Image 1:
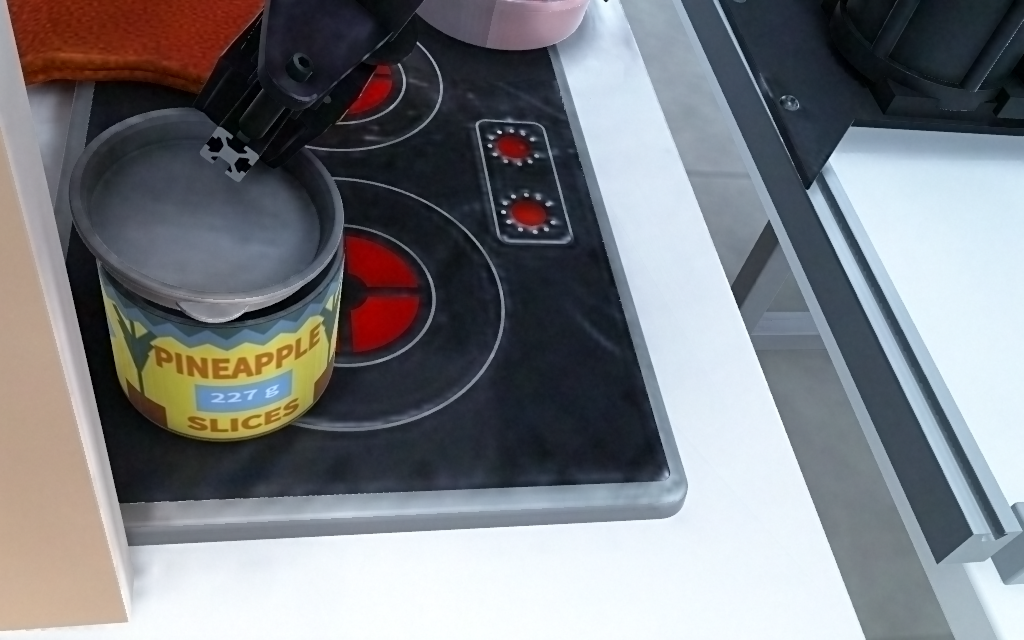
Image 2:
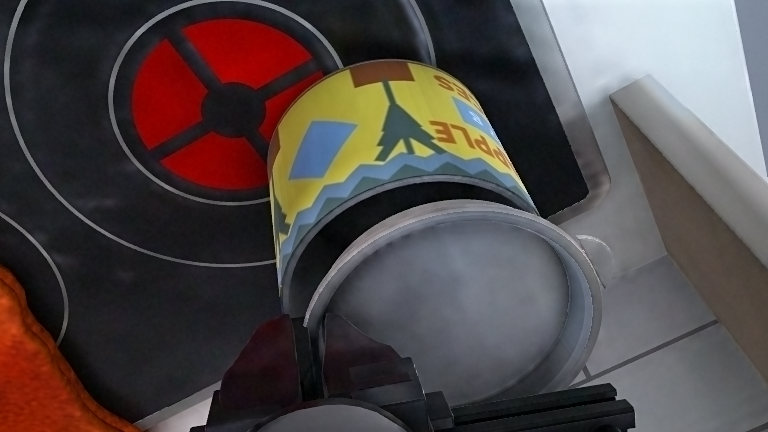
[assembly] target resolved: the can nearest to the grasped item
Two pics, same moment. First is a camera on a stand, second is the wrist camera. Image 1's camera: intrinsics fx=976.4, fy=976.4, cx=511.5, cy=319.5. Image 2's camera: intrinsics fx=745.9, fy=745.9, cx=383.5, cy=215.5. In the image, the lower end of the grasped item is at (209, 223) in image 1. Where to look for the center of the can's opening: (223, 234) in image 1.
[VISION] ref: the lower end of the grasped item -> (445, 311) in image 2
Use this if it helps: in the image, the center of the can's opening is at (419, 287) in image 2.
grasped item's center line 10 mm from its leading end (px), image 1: (213, 196)
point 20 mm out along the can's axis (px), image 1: (221, 177)
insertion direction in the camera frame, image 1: [-0.20, 0.63, 0.75]
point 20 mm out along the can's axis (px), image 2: (439, 353)
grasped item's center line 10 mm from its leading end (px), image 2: (455, 341)
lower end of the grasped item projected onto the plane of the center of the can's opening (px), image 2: (438, 289)
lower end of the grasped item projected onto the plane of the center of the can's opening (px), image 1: (210, 243)
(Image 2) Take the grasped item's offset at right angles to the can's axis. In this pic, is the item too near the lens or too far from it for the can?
Too far
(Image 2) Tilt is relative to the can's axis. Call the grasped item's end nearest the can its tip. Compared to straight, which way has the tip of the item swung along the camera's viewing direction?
Away from the camera
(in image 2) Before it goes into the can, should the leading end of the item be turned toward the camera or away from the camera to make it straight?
toward
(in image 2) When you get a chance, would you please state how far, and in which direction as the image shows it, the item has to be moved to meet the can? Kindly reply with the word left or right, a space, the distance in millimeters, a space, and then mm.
left 4 mm
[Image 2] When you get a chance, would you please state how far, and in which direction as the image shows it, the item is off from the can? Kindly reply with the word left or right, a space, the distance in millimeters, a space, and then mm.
right 4 mm
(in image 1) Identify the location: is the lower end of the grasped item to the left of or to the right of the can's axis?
left
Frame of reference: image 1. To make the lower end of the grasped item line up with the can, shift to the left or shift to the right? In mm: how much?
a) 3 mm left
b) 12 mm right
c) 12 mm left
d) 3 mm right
d
